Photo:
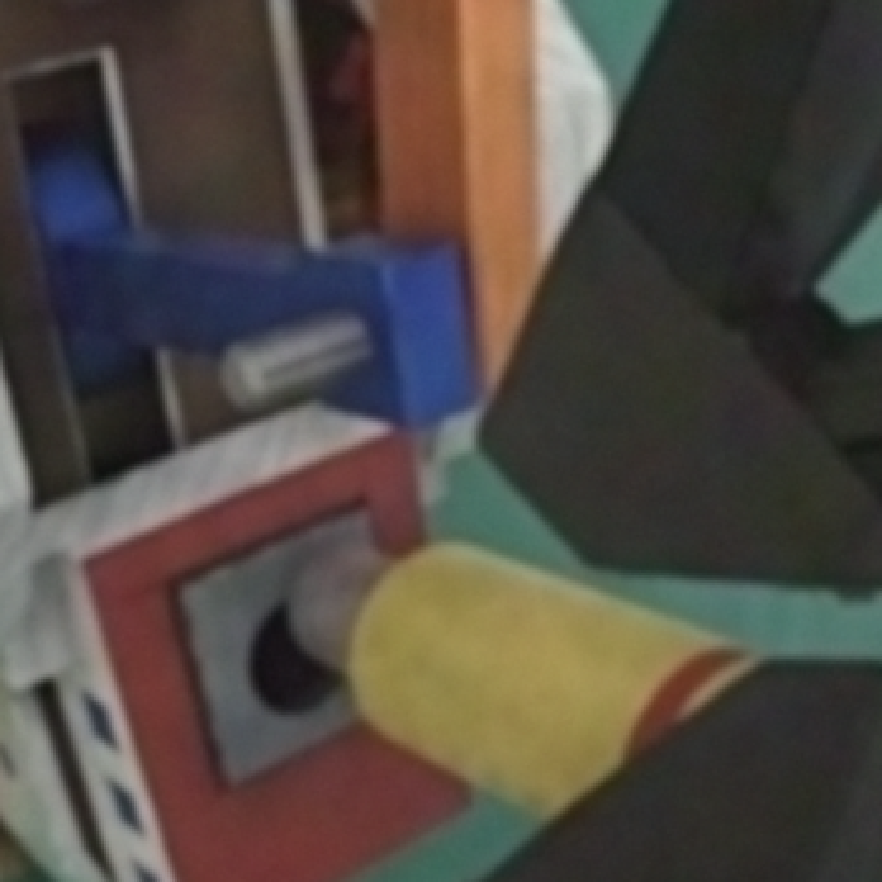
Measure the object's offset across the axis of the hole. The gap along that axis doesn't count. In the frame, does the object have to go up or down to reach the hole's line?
It has to go down in the frame.
